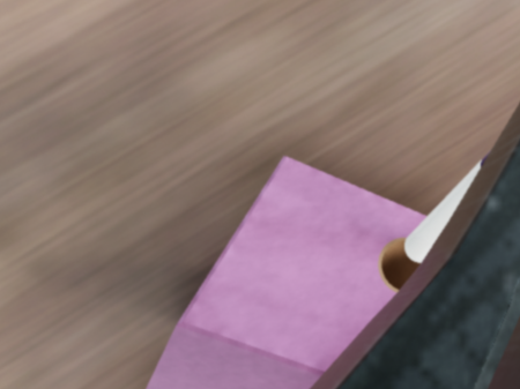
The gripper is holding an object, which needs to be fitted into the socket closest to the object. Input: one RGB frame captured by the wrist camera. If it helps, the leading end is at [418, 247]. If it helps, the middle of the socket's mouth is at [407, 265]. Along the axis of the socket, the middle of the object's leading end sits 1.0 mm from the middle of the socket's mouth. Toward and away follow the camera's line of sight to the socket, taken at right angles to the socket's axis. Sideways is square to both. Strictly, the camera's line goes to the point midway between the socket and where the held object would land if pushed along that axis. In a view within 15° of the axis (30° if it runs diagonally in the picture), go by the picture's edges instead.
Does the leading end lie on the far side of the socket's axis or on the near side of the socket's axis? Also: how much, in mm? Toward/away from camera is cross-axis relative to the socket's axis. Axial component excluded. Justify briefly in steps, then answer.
Leading end at [418, 247], socket at [407, 265]
Gap along the axis ≈ 1.0 mm
Pushed straight in, it lands at [416, 250]
Its miss has a component of 17.6 px to the far side
Scale that way ≈ 5.29 px/mm
Offset = 17.6 / 5.29 = 3.3 mm
Answer: 3.3 mm to the far side
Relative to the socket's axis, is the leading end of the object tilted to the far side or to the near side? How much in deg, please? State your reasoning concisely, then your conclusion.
If it were straight, the object would be seen about 36° from end-on
It's seen about 36° from end-on
Its back end leans 36 - 36 = 0°
Answer: 0°
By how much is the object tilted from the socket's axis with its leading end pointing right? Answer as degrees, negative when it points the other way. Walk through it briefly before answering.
Leading end at [418, 247]
10 mm back along its center line: [446, 219]
If it were straight, that would be at [442, 215]
The difference has a component of 5.3 px right
At about 5.91 px/mm, that's 5.3 / 5.91 = 0.9 mm
Its back end leans asin(0.9 / 10) = 5° that way, so its leading end points left
Answer: -5
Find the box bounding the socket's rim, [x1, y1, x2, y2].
[381, 240, 431, 291]
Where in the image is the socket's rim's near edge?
[391, 285]
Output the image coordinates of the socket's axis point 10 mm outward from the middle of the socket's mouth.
[431, 233]
